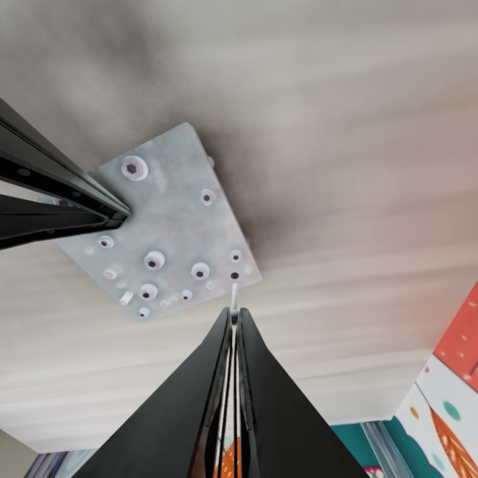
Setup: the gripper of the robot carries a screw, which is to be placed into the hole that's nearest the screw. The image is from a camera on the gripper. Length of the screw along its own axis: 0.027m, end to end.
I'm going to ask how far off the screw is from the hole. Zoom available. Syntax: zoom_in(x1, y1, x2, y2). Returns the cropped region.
zoom_in(170, 240, 270, 340)
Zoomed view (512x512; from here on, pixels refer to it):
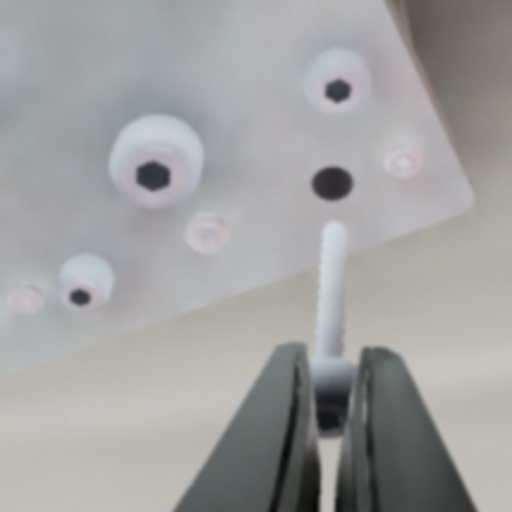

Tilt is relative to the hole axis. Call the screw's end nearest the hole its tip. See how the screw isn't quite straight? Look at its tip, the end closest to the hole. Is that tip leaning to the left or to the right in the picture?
Right

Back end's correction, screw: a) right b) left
a

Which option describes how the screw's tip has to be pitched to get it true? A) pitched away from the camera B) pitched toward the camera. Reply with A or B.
A

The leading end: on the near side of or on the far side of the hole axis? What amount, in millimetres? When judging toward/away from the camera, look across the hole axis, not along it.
Near side, 4.3 mm

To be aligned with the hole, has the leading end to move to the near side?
No

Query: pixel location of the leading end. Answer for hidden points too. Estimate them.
(335, 228)

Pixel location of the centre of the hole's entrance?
(332, 183)

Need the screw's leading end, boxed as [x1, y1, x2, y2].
[322, 219, 347, 238]

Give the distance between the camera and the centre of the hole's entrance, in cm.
13.5 cm

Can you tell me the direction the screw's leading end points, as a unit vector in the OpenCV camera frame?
[0.01, -0.50, 0.87]

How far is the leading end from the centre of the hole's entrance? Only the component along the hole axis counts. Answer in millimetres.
15.2 mm

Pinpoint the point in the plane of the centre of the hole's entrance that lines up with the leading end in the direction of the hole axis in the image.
(332, 159)

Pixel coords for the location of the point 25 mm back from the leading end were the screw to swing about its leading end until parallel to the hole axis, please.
(340, 387)
